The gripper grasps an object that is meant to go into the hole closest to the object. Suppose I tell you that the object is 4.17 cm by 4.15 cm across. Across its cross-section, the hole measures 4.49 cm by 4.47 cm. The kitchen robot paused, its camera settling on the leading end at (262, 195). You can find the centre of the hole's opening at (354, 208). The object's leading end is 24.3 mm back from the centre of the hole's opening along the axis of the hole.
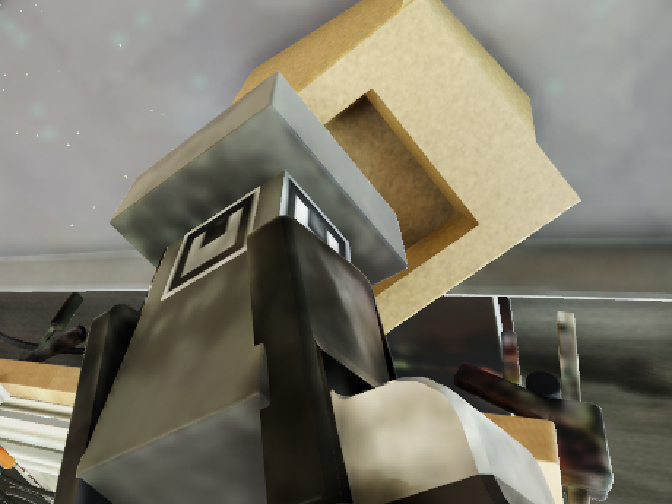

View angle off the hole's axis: 12 deg
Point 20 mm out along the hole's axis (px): (366, 221)
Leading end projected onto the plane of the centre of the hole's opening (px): (265, 183)
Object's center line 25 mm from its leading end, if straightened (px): (257, 214)
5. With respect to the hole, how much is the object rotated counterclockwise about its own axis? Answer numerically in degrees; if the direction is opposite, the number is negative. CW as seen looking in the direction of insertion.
-1
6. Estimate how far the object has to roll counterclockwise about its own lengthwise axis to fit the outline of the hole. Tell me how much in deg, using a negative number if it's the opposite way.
1
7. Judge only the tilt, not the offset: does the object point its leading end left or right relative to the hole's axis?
Right
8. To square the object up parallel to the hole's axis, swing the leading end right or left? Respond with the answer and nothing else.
Left
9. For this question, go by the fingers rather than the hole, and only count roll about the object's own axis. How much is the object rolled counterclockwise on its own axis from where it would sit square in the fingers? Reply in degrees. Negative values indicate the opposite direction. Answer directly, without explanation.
1
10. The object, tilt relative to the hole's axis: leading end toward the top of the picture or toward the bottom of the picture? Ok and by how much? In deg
Up, 23 deg
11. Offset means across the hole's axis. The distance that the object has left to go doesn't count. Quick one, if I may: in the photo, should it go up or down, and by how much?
Down, 6 mm
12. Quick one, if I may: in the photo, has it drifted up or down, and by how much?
Up, 6 mm
